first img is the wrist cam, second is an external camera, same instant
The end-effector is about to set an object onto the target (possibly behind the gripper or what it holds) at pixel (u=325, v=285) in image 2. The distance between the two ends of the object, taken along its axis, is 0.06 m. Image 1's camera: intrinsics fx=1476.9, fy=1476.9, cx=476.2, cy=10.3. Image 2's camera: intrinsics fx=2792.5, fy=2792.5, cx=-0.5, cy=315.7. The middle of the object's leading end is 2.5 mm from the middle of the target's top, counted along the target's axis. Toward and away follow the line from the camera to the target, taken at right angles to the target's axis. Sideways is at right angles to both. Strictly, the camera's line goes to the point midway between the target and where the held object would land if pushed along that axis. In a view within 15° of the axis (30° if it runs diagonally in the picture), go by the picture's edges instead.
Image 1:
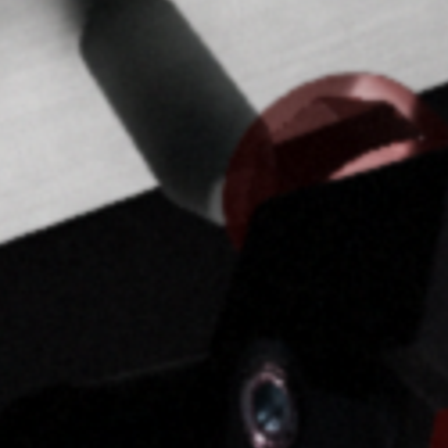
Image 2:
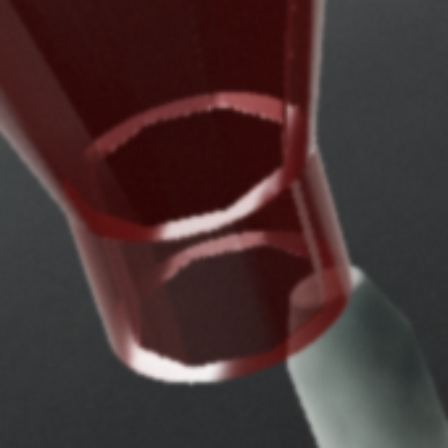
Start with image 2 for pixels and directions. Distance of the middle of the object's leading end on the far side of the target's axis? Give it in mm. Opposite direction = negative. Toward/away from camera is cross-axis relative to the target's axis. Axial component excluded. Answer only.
-1.3
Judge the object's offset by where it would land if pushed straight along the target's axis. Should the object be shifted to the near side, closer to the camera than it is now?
No
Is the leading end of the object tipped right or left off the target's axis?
Left
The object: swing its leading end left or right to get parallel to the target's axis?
Right
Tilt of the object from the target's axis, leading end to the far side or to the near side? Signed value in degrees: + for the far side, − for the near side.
8
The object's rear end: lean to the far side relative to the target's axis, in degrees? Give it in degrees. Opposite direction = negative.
-8
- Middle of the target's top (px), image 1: [242, 196]
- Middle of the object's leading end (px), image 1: [335, 180]
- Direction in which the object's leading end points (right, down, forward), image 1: [-0.44, -0.34, 0.83]
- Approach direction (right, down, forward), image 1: [-0.49, -0.45, 0.74]
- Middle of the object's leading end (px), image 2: [230, 305]
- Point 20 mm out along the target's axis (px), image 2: [263, 124]
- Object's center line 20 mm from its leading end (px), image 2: [182, 150]
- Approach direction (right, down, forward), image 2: [0.37, 0.83, 0.42]
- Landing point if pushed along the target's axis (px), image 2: [238, 325]
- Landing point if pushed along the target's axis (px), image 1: [326, 168]
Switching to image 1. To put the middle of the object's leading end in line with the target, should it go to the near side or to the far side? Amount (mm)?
4.3 mm to the near side
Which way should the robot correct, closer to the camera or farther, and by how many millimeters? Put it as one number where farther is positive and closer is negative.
-4.3 mm
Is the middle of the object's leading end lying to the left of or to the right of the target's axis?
Right
